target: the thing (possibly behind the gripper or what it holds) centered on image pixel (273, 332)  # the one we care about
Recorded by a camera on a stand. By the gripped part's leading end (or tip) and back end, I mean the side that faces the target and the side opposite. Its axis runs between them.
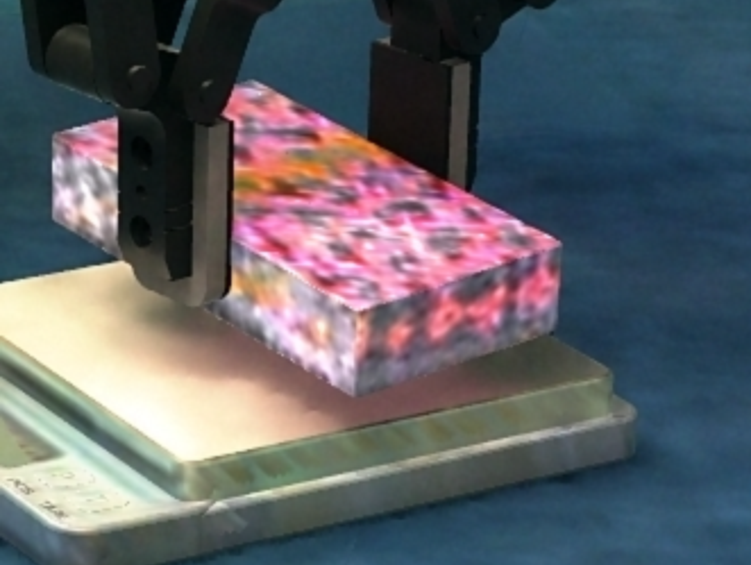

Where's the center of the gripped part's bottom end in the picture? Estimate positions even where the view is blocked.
[296, 274]
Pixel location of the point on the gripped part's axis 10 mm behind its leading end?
[302, 228]
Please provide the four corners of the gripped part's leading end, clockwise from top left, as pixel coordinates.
[37, 216], [244, 161], [561, 333], [354, 399]
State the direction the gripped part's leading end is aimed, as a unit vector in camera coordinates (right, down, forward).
[-0.14, 0.90, 0.42]
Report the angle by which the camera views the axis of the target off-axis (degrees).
69°
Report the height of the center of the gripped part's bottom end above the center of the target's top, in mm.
13 mm
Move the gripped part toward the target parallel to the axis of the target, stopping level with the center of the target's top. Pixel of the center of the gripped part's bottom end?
[295, 335]
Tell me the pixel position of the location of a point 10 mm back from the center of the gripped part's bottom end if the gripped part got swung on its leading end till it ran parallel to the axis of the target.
[298, 227]
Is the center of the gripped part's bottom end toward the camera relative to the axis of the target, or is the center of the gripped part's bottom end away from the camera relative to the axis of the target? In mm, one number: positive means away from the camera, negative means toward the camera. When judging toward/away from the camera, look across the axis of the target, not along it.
-2
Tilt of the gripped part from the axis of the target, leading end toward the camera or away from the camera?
away
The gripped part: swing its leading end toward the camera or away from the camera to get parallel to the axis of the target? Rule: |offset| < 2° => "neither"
toward
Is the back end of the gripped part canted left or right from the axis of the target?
right
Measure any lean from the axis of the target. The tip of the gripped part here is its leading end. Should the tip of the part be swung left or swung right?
It should be swung right.
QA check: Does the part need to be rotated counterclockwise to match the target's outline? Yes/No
No
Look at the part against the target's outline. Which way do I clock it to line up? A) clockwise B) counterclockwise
A
